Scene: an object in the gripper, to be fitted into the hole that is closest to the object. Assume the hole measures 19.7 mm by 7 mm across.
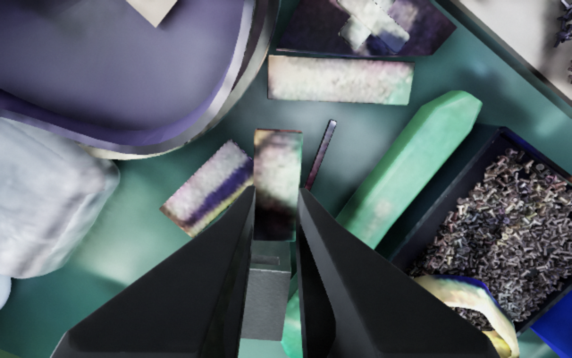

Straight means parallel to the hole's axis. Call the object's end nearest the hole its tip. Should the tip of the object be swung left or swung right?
It should be swung left.
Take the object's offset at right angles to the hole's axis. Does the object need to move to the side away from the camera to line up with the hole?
Yes
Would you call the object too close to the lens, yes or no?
Yes
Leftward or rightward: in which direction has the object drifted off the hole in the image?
Rightward
